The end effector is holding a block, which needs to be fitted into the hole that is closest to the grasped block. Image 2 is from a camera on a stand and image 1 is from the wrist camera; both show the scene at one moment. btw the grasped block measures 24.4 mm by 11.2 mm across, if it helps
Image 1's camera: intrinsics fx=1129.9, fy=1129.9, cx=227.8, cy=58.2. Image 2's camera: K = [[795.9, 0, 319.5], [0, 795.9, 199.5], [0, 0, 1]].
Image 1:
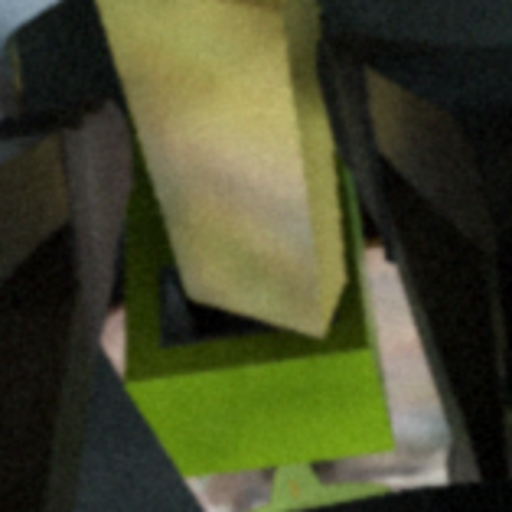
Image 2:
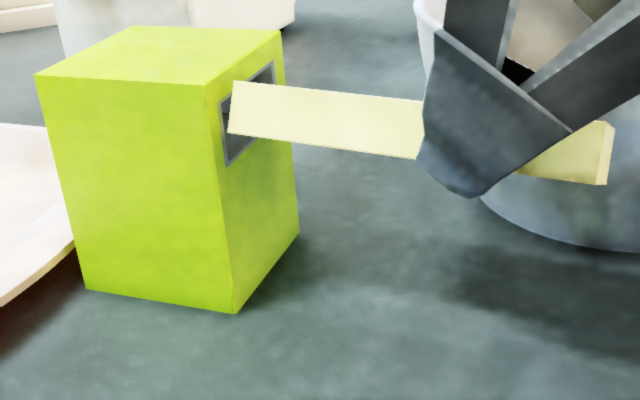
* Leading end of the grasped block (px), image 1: (266, 291)
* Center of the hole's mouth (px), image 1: (245, 294)
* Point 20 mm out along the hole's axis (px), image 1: (221, 233)
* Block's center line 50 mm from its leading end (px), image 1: (228, 102)
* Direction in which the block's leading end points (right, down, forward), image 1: [0.13, 0.66, 0.74]
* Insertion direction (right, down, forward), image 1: [0.20, 0.63, 0.75]
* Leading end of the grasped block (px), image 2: (255, 110)
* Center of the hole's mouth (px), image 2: (250, 111)
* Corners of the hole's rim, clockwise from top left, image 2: (220, 103), (271, 64), (276, 117), (228, 162)
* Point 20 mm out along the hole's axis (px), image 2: (330, 117)
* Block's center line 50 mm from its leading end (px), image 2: (470, 138)
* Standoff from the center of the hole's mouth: 3.4 mm
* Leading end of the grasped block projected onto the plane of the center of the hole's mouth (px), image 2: (242, 109)
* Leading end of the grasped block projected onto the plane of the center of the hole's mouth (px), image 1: (270, 300)
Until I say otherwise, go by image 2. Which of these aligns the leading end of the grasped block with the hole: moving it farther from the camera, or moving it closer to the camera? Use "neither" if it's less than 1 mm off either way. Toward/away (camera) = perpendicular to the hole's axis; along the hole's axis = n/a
Farther
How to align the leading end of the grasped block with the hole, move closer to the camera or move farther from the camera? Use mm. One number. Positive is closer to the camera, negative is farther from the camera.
-4.6
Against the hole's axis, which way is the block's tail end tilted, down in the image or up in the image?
Down
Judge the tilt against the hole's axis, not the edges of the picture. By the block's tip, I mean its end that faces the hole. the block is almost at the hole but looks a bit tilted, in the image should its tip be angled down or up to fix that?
its tip should be angled down.
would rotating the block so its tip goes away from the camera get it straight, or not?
no
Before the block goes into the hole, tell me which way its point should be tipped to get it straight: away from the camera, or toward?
Toward
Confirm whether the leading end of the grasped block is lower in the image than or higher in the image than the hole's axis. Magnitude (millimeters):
Higher, 0.2 mm
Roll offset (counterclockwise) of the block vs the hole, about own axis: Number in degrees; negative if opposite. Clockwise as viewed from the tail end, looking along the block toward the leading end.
-25
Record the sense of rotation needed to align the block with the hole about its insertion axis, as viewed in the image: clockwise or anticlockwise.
anticlockwise
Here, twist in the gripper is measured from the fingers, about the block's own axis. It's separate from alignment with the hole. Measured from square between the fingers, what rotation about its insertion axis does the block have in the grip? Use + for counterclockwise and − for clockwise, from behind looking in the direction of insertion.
-28°
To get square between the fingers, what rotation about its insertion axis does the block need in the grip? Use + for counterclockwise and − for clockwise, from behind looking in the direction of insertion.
28°
